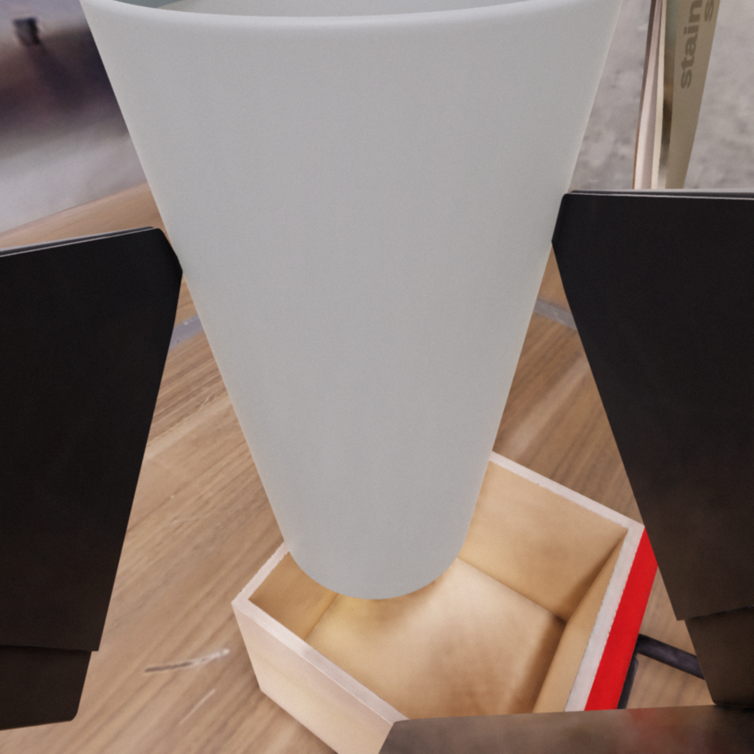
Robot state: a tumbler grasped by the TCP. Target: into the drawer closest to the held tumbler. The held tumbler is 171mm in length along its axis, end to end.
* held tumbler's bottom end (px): [374, 509]
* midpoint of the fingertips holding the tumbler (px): [360, 230]
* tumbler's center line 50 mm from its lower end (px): [371, 424]
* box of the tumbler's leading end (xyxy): [281, 437, 468, 600]
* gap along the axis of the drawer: 3.9 mm
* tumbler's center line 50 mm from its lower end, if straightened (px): [380, 423]
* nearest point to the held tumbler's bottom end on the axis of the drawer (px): [450, 556]
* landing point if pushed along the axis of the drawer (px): [374, 514]
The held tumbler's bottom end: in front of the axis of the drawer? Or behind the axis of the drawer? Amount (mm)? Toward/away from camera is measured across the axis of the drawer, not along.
behind, 14.1 mm
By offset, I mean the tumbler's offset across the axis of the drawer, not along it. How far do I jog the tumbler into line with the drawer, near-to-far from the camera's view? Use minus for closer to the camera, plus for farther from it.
-14.1 mm
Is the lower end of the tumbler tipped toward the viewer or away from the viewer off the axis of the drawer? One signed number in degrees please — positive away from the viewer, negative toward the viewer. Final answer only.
1
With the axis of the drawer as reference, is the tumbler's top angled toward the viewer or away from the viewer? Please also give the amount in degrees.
toward, 1 deg
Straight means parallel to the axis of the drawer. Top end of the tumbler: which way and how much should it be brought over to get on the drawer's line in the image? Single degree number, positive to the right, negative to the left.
3°
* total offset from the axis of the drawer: 33.7 mm
